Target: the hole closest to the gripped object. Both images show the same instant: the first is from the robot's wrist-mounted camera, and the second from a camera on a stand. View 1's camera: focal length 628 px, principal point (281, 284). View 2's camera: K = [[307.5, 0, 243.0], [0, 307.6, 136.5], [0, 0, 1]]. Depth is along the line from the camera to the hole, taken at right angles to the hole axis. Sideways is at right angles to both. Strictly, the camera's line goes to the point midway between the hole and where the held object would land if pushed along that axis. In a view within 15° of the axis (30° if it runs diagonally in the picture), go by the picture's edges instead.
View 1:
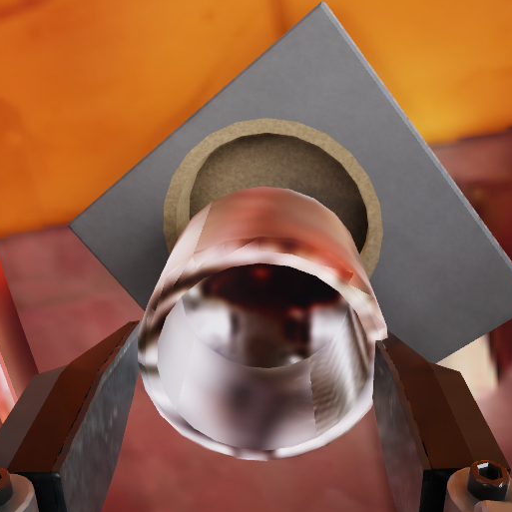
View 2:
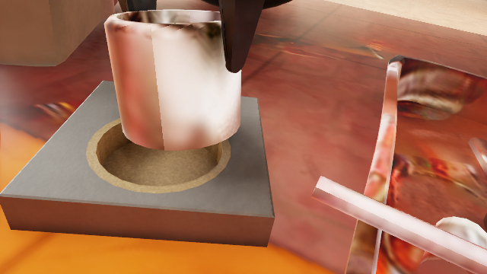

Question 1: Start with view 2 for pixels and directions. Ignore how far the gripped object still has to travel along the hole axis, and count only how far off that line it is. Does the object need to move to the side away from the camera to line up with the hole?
No

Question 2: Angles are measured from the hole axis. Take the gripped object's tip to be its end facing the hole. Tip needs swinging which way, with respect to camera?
Away from the camera.

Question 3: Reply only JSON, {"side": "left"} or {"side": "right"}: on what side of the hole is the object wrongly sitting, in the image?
{"side": "right"}

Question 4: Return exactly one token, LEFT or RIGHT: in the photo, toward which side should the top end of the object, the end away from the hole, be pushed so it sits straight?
RIGHT

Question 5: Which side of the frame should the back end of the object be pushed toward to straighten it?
Right
